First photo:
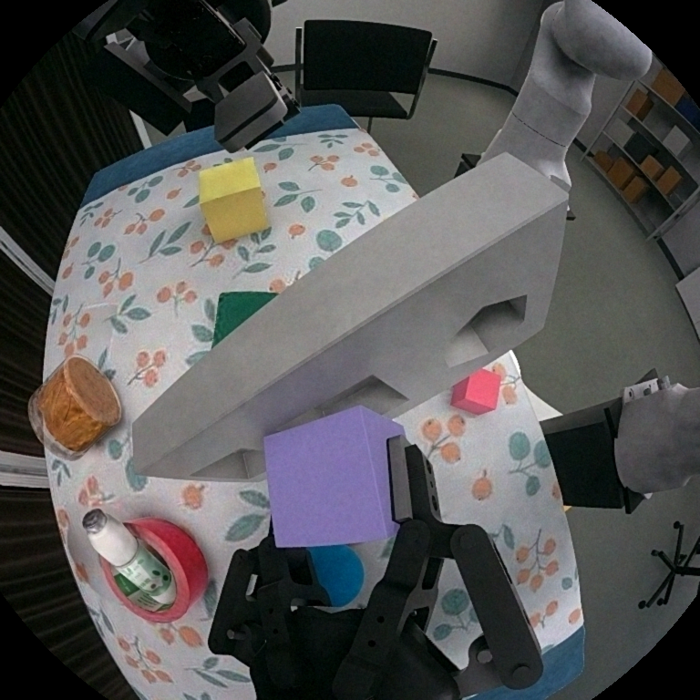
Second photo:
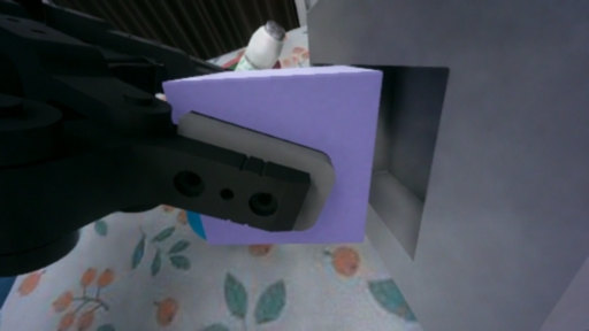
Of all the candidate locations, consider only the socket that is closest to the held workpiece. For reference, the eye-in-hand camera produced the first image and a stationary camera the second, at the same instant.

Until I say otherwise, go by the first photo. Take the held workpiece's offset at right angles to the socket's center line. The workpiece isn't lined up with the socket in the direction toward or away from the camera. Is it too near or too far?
Too far
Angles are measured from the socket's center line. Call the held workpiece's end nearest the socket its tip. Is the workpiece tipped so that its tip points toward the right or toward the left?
Its tip points toward the right.
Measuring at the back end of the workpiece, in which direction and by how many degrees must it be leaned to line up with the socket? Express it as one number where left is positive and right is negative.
-10°
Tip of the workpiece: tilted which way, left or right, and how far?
10° to the right
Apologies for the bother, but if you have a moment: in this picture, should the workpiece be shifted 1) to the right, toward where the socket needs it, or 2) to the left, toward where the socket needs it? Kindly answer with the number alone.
1
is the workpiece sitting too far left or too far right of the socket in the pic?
too far left
